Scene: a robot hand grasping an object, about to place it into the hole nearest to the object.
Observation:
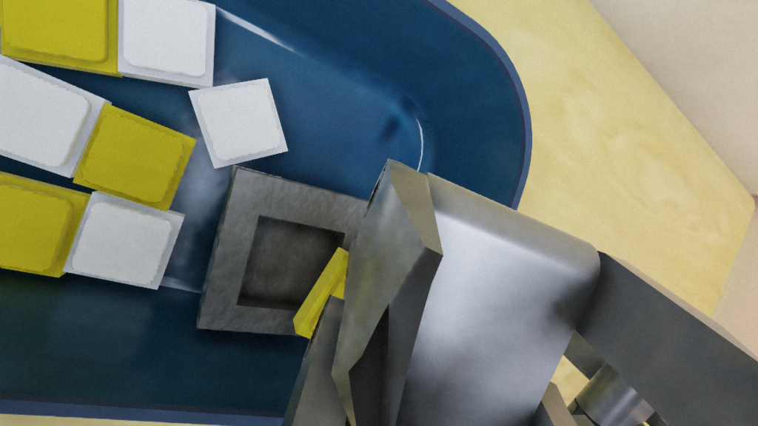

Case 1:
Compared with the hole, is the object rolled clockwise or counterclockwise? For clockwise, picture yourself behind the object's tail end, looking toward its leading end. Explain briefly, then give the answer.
Across its leading end, its midline runs from (328, 334) to (372, 265)
Matched to the hole, that would run from (339, 337) to (362, 261)
So it's rolled about 16° clockwise
Answer: clockwise

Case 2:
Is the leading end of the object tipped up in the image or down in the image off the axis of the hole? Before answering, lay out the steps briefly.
Leading end at (350, 300)
10 mm back along its center line: (357, 312)
If it were straight, that would be at (360, 310)
The difference has a component of 1.9 px down in the image
At about 2.69 px/mm, that's 1.9 / 2.69 = 0.7 mm
Its tail end leans asin(0.7 / 10) = 4° that way, so its leading end points up in the image
Answer: up

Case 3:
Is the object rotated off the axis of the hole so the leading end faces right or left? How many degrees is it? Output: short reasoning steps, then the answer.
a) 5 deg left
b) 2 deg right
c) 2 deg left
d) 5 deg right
Leading end at (350, 300)
10 mm back along its center line: (357, 312)
If it were straight, that would be at (360, 310)
The difference has a component of 2.4 px left
At about 2.71 px/mm, that's 2.4 / 2.71 = 0.9 mm
Its tail end leans asin(0.9 / 10) = 5° that way, so its leading end points right
Answer: d

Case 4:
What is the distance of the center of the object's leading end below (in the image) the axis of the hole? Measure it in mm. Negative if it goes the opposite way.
8.5

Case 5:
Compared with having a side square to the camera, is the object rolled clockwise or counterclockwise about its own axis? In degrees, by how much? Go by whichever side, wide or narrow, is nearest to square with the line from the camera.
31 deg counterclockwise
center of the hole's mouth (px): (293, 267)
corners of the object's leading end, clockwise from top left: (338, 246), (404, 282), (361, 348), (292, 319)
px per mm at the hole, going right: 2.5
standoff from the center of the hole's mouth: 22.3 mm
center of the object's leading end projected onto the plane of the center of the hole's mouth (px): (333, 281)
